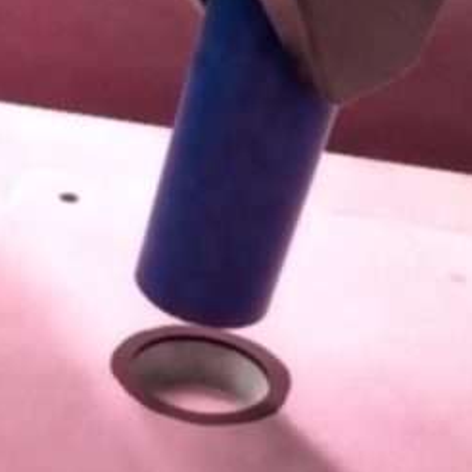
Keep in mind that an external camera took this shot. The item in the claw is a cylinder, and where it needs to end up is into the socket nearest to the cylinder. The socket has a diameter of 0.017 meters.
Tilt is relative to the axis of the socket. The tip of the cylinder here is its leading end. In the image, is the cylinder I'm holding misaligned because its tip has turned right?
No

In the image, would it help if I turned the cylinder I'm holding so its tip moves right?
Yes

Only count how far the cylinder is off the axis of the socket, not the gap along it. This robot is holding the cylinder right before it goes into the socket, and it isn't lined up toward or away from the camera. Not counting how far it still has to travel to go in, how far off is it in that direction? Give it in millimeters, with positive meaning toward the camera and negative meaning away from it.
+2.2 mm

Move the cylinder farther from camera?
Yes

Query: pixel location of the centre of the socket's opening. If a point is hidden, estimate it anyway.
x=200, y=371

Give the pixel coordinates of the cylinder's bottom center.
x=200, y=291

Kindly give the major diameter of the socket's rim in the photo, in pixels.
141 px

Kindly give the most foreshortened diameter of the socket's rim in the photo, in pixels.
74 px

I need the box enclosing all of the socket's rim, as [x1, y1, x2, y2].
[130, 334, 270, 412]

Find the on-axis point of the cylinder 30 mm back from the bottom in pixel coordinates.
x=275, y=48

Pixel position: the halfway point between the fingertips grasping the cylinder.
x=287, y=42

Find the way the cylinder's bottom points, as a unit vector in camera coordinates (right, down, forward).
[-0.23, 0.84, 0.49]

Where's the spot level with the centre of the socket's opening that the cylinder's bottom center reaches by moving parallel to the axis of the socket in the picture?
x=186, y=379

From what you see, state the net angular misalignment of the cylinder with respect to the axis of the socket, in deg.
7°
